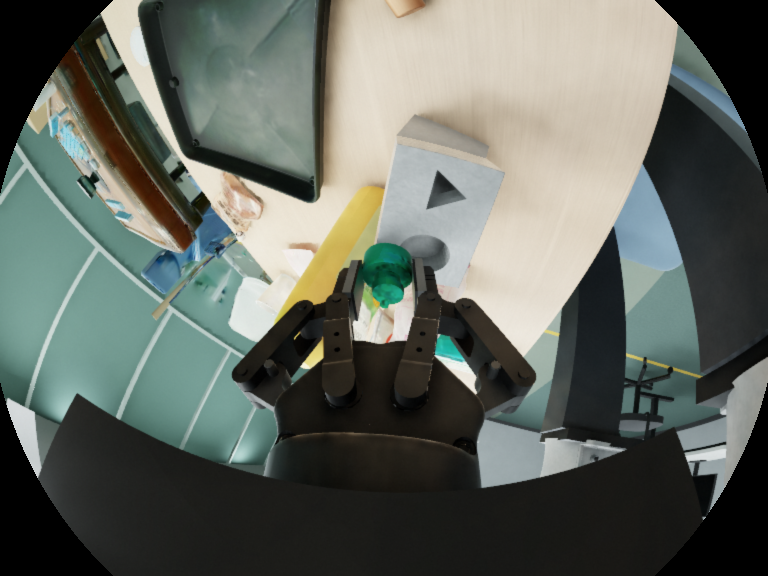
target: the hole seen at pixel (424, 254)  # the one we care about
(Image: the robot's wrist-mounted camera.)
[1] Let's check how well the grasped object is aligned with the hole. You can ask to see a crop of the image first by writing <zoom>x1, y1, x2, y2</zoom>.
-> <zoom>280, 170, 470, 360</zoom>
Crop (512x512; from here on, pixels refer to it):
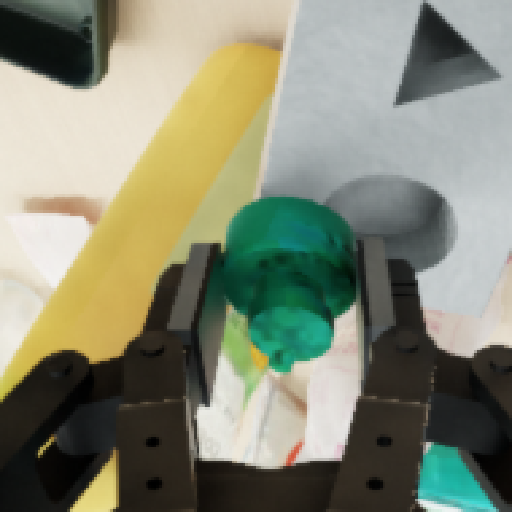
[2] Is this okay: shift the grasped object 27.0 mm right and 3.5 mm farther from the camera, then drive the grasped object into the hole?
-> No. Tilt the grasped object's back end 3 degrees closer to the camera, pivoting on its leading end. Then make that move, and slide it straight in.
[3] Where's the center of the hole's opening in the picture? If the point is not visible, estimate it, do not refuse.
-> (389, 228)
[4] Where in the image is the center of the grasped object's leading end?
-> (291, 242)
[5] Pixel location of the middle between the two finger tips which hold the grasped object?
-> (288, 285)
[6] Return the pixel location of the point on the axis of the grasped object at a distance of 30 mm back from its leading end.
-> (290, 317)
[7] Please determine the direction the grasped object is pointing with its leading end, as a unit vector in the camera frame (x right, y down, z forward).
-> [0.02, -0.67, 0.74]
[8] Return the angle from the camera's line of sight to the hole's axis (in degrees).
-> 33 degrees
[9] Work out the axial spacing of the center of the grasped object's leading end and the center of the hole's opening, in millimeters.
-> 8.8 mm
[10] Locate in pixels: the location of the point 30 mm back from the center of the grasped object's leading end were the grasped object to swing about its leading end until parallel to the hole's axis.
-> (289, 312)
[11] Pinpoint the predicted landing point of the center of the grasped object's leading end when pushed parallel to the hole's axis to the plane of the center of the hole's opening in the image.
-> (292, 224)
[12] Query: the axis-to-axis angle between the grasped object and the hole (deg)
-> 3 degrees
